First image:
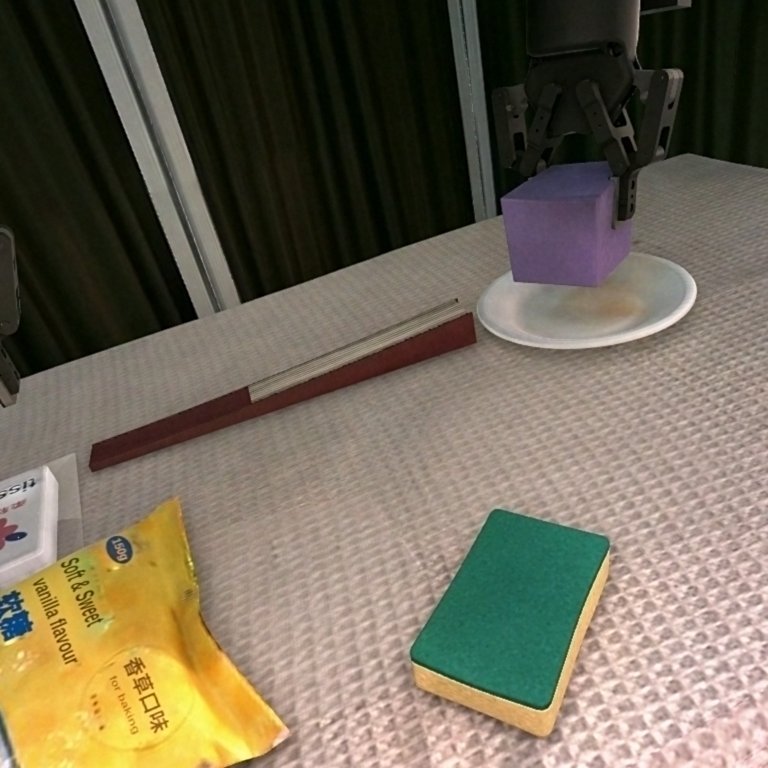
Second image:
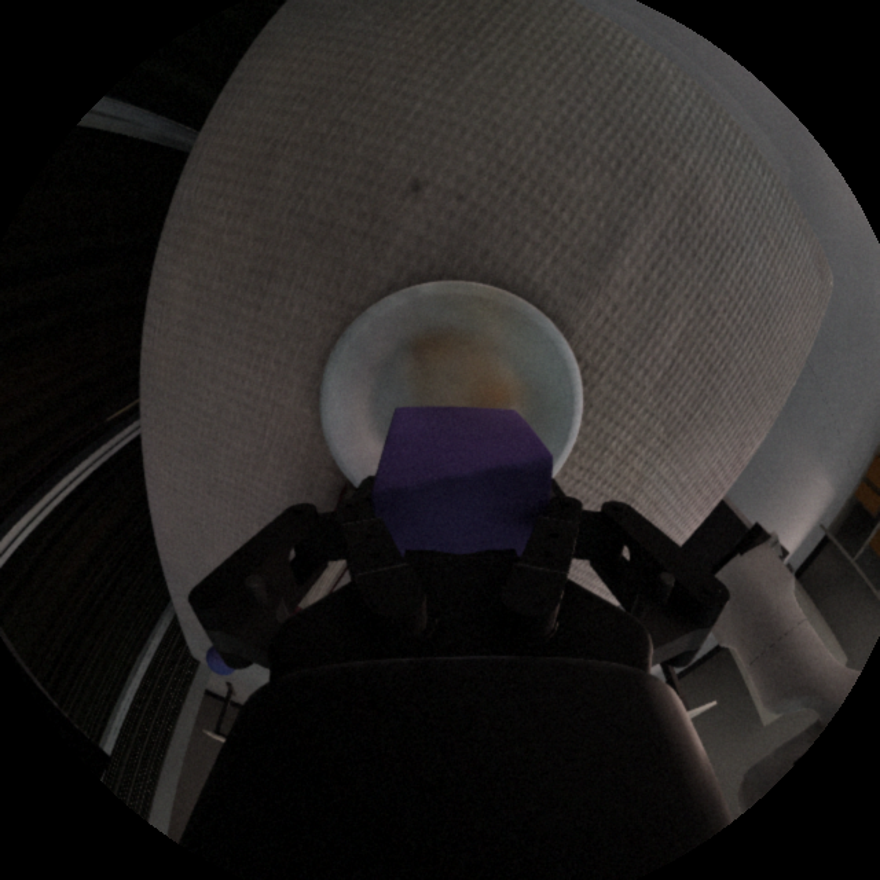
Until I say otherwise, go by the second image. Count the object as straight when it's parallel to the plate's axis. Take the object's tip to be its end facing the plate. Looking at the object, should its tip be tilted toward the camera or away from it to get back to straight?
away
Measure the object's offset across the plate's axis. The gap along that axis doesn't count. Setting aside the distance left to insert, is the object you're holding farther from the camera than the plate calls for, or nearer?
Farther
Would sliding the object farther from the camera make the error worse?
Yes
